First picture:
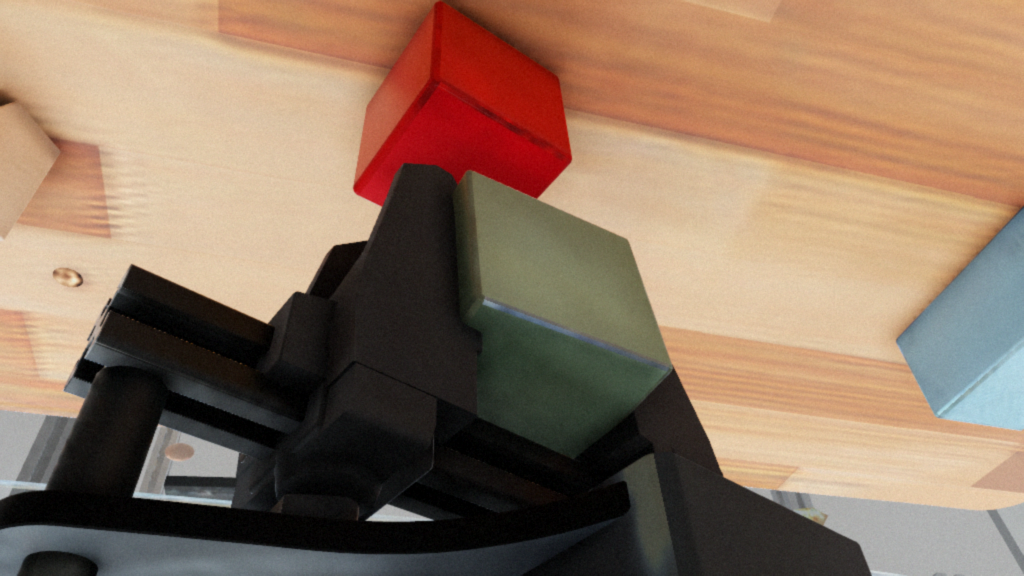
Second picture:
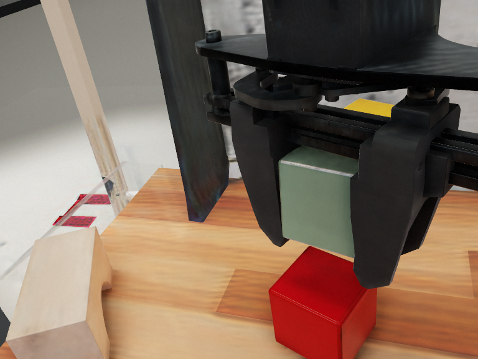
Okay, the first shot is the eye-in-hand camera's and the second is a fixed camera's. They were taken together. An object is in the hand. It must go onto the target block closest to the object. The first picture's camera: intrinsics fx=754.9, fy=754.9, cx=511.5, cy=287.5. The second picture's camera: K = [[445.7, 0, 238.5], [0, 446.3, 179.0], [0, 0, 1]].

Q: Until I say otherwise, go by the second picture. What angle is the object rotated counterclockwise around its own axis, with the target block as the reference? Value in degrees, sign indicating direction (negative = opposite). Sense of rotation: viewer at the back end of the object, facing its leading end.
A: 5
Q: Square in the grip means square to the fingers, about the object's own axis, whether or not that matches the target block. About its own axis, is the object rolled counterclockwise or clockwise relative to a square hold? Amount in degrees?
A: counterclockwise, 9 degrees
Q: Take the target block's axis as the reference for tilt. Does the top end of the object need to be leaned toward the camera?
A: Yes
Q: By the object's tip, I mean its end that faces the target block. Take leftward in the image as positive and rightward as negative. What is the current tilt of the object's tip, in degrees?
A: 2°
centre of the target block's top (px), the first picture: (461, 178)
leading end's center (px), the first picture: (504, 271)
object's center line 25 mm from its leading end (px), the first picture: (519, 388)
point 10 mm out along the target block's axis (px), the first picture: (461, 213)
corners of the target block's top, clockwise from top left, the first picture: (433, 76), (576, 161), (484, 260), (349, 195)
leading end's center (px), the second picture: (340, 226)
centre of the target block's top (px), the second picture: (322, 280)
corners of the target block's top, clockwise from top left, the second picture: (308, 243), (378, 270), (340, 325), (266, 289)
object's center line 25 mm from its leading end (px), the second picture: (342, 159)
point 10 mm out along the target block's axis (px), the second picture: (321, 259)
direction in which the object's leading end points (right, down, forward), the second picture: [0.09, 0.89, 0.45]
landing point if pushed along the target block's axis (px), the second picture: (342, 279)
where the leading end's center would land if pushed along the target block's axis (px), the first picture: (500, 178)
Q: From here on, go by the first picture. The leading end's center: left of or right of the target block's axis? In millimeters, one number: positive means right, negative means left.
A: 7.1
